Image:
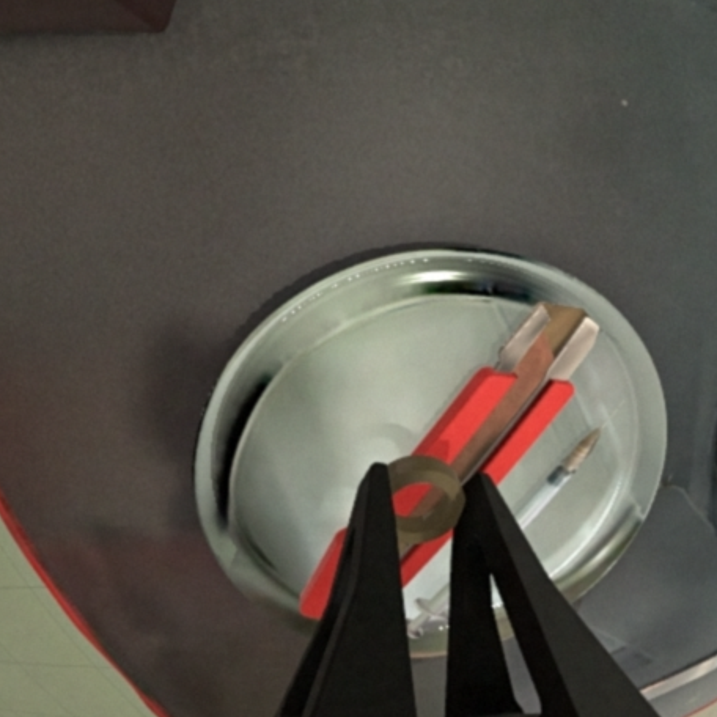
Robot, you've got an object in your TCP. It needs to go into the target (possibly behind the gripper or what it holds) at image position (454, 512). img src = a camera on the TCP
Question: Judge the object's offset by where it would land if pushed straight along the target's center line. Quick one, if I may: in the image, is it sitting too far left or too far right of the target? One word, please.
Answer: left
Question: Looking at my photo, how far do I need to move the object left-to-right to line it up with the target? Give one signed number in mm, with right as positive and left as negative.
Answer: +8.8 mm
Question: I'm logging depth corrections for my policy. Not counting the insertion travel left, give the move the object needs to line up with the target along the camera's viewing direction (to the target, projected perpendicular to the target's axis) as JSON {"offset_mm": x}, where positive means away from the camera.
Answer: {"offset_mm": 22.4}
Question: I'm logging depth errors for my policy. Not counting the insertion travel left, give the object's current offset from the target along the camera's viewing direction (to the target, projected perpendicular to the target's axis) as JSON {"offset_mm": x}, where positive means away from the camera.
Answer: {"offset_mm": -22.4}
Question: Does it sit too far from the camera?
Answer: No.
